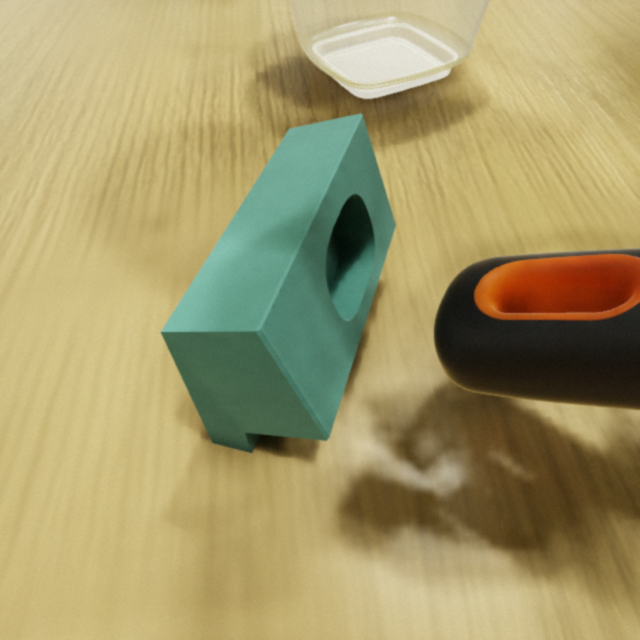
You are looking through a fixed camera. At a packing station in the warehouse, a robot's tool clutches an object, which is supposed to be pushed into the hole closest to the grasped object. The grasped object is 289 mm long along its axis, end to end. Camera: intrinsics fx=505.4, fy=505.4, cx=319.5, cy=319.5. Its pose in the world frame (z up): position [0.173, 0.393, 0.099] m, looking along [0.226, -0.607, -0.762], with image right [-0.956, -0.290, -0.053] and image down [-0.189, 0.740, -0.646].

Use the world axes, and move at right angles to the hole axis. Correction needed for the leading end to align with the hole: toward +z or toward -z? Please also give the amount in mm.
+z, 17.2 mm

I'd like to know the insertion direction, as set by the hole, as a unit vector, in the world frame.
[0.95, 0.00, -0.30]

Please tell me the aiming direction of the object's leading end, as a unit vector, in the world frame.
[0.91, -0.19, -0.36]

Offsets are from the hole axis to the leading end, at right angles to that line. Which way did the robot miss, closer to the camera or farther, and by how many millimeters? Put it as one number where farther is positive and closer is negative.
+6.8 mm

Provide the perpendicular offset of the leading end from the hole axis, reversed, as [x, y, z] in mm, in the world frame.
[5.4, -7.7, 17.2]

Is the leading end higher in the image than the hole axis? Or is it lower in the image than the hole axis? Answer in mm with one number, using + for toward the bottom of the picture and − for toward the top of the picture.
18.4

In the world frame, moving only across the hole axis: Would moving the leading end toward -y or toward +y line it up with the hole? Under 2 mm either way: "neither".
-y

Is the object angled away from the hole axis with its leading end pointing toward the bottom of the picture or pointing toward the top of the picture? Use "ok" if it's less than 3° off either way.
up

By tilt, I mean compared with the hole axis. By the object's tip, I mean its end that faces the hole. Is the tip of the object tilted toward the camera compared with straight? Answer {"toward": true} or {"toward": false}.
{"toward": false}
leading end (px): (446, 317)
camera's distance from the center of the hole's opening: 14.2 cm
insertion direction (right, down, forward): [-0.89, 0.02, 0.45]
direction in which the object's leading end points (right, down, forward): [-0.80, -0.08, 0.59]
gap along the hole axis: 23.7 mm
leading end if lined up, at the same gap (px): (438, 248)
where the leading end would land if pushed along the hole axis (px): (364, 319)
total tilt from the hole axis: 11°
